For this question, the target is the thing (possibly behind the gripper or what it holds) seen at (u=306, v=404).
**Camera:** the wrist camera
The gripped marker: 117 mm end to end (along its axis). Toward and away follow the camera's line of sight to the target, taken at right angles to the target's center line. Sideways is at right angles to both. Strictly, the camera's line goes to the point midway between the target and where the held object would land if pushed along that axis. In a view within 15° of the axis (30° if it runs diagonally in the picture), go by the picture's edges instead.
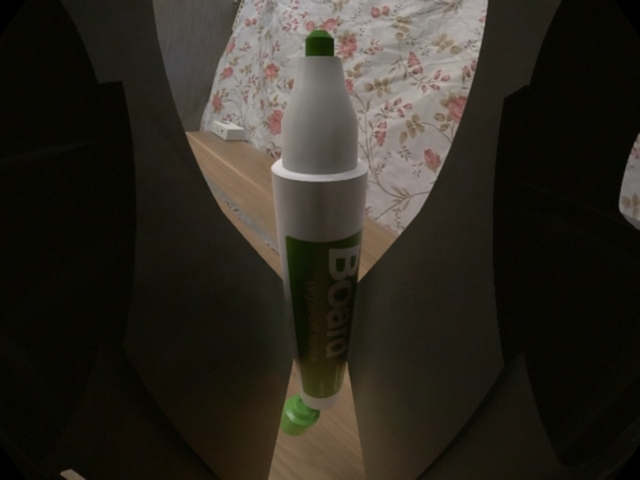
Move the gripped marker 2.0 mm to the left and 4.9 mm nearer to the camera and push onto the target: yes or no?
No. Swing the gripped marker's rear end 13° to the right and 8° further from the camera, pivoting on its bottom. Then make that move, and guide it straight on.

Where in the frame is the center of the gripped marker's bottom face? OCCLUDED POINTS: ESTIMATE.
(320, 392)

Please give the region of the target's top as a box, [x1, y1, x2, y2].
[294, 394, 318, 415]

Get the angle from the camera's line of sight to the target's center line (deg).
25

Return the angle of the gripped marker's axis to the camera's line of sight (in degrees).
24

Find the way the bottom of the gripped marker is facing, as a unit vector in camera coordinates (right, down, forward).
[0.00, 0.84, 0.54]

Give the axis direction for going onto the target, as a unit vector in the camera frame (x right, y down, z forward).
[-0.27, 0.81, 0.52]

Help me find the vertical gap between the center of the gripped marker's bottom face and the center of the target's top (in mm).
7.9

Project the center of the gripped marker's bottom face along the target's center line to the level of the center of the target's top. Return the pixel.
(315, 399)

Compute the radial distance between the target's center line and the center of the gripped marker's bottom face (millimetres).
5.3
